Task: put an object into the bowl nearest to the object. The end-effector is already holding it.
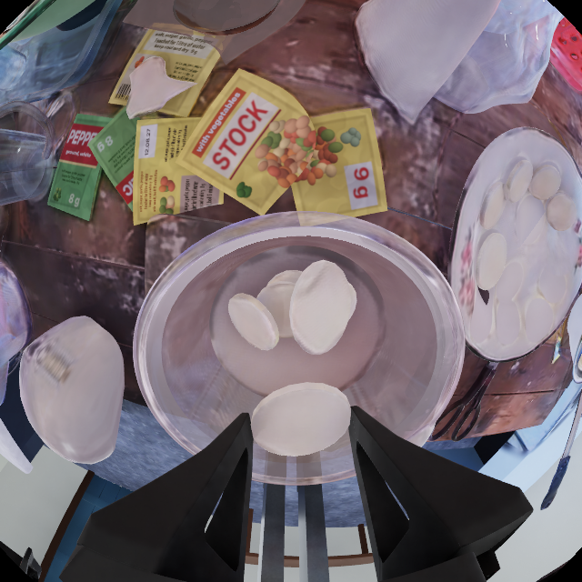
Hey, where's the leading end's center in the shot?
(300, 418)
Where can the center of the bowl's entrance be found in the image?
(302, 401)
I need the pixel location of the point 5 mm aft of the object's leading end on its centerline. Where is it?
(300, 427)
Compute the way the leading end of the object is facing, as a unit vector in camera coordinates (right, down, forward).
[-0.01, -0.29, 0.96]
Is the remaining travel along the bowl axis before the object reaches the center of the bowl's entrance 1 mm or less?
No
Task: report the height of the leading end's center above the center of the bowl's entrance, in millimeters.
19.7 mm
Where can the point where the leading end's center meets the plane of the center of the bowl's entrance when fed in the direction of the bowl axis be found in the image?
(299, 389)
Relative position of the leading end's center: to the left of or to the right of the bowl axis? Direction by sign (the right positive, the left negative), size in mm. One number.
-1.5
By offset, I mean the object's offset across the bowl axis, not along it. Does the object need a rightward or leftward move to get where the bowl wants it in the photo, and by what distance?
Rightward, 1.5 mm
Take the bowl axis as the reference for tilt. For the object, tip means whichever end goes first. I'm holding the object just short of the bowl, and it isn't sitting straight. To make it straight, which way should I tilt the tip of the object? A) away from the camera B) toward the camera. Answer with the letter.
B
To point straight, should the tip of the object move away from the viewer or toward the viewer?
toward
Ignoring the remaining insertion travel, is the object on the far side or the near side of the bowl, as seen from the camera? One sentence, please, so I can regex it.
It is on the near side.
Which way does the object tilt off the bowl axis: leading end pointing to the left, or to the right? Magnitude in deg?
0 degrees
